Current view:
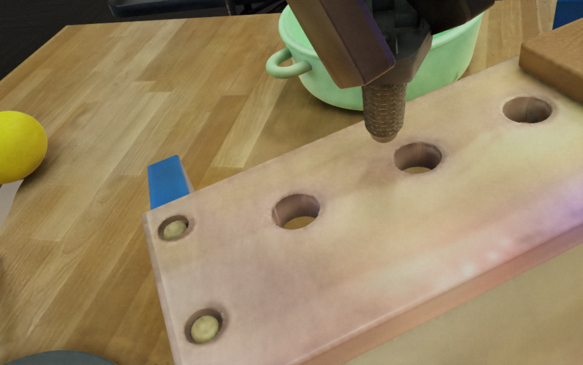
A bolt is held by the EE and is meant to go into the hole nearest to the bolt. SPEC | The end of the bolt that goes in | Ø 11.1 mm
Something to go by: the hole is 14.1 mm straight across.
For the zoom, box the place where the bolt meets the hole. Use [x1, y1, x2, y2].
[280, 30, 500, 250]
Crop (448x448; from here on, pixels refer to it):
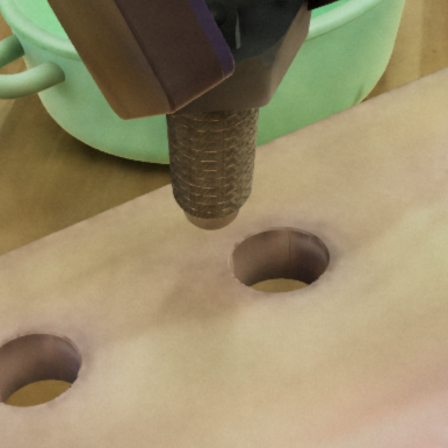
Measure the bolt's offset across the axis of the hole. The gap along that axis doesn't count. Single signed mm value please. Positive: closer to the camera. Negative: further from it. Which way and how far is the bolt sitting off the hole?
-4
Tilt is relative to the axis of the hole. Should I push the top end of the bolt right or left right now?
Left
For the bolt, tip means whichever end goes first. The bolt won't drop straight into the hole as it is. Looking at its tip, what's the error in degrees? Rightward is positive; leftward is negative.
-3°
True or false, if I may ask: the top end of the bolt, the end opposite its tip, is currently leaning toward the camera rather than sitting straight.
True
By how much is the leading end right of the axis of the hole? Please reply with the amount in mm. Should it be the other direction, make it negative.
-9
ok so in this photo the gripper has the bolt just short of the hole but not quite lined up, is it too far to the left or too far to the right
too far to the left
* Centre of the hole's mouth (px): (278, 258)
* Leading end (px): (211, 206)
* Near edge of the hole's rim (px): (281, 291)
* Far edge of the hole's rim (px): (275, 228)
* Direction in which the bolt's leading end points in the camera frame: [0.17, 0.34, 0.93]
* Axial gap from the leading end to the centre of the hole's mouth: 8 mm
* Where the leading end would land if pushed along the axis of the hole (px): (214, 246)
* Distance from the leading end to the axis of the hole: 10 mm
